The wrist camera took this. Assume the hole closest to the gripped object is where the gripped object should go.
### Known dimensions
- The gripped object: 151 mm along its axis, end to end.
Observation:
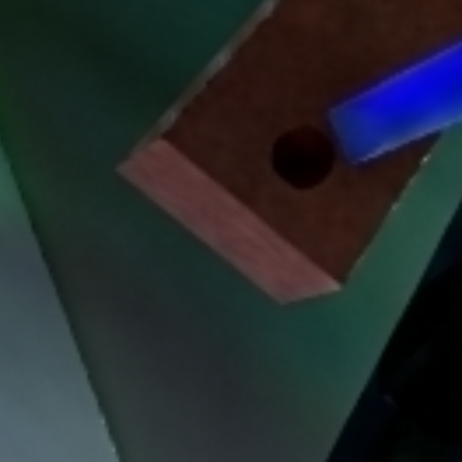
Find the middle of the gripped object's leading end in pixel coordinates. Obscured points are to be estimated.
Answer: (340, 138)
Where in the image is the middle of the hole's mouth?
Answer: (303, 155)
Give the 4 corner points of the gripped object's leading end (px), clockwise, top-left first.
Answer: (325, 113), (332, 109), (356, 162), (349, 166)
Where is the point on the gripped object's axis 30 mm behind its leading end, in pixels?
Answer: (439, 91)
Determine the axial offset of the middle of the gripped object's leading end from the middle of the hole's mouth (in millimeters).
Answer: 9 mm
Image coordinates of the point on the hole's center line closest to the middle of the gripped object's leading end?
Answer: (326, 144)
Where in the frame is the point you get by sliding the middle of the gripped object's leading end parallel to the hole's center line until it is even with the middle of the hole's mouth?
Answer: (318, 149)
